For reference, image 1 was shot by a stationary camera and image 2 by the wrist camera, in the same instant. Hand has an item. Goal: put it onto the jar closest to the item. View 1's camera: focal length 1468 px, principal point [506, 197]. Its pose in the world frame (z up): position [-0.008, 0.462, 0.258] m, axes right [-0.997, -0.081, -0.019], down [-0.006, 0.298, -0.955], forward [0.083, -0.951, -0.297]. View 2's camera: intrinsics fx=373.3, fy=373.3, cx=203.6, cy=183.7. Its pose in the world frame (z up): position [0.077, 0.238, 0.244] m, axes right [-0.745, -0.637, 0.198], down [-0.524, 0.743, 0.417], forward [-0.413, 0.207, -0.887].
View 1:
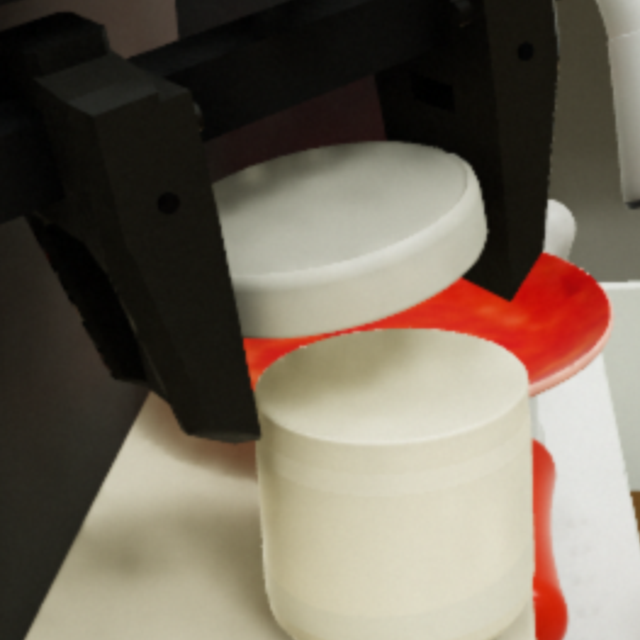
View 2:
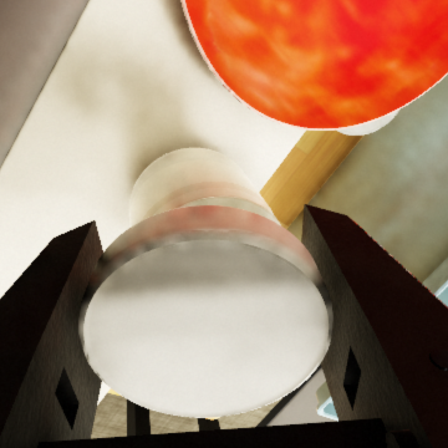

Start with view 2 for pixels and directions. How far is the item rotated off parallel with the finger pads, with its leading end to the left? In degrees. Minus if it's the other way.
0
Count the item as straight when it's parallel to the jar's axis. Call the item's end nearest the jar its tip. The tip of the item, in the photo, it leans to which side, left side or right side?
right
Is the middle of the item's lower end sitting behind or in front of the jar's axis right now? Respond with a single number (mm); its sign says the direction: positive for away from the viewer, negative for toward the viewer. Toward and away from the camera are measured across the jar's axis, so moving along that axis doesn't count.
-6.9
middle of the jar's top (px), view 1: [391, 379]
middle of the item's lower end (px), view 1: [330, 258]
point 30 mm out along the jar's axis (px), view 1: [382, 178]
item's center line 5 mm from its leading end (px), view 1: [322, 226]
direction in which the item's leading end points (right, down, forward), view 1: [0.16, 0.90, 0.40]
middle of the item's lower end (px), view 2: [205, 304]
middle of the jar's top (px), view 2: [213, 267]
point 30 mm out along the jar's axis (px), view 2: [251, 372]
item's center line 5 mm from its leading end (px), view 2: [206, 324]
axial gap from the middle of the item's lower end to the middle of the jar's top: 18.1 mm
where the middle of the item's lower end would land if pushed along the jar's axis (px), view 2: [190, 251]
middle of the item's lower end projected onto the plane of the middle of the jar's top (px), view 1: [336, 376]
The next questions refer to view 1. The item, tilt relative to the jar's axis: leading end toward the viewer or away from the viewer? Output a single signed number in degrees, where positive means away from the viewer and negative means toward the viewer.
+6
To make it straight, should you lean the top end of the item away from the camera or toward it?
away
